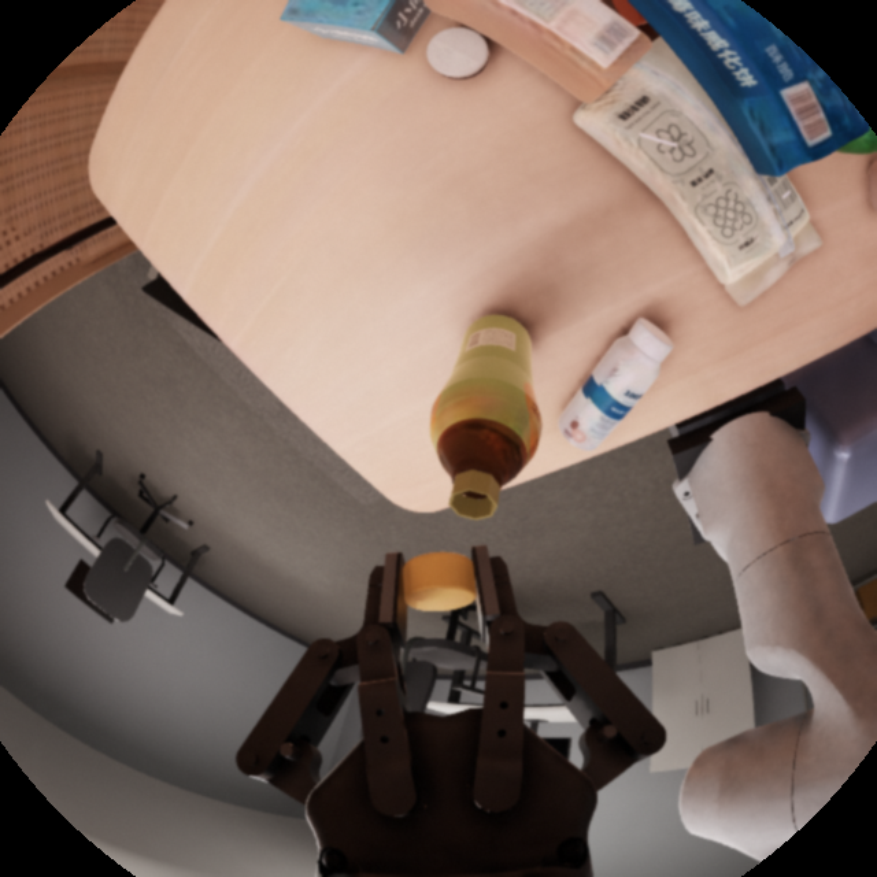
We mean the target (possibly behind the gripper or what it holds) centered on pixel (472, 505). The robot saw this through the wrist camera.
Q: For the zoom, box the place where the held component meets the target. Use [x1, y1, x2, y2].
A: [360, 450, 560, 650]
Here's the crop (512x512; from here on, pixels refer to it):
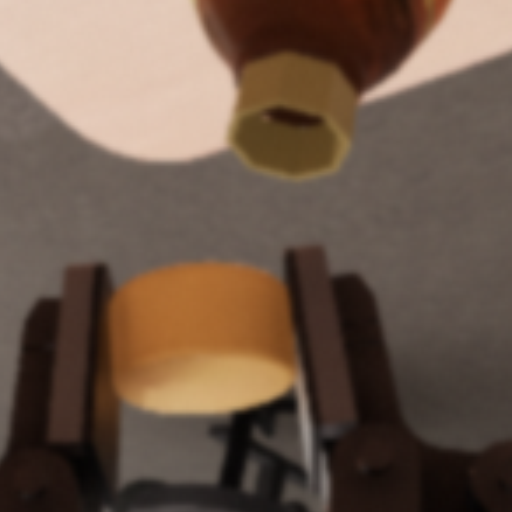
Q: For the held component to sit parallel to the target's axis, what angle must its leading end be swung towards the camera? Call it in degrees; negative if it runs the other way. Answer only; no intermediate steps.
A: -1
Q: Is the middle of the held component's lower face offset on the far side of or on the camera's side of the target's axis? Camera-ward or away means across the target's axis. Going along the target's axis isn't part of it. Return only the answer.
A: Camera's side
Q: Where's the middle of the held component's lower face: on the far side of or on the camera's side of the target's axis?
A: Camera's side
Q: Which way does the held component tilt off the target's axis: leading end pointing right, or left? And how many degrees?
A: 15 degrees left
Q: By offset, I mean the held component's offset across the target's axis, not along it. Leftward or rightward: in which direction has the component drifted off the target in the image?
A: Leftward
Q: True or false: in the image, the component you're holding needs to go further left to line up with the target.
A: False
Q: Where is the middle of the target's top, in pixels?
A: [287, 142]
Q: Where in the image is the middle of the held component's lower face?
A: [199, 300]
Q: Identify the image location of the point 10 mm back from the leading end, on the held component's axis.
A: [202, 353]
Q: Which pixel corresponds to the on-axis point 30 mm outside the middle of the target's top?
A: [263, 271]
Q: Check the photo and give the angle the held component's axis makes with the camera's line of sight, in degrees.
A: 65
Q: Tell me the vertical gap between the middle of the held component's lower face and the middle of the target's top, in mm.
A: 40.1
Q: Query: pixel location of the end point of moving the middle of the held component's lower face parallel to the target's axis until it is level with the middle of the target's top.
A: [240, 122]
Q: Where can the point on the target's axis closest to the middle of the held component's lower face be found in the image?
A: [254, 320]
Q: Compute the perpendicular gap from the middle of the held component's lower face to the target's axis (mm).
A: 10.6
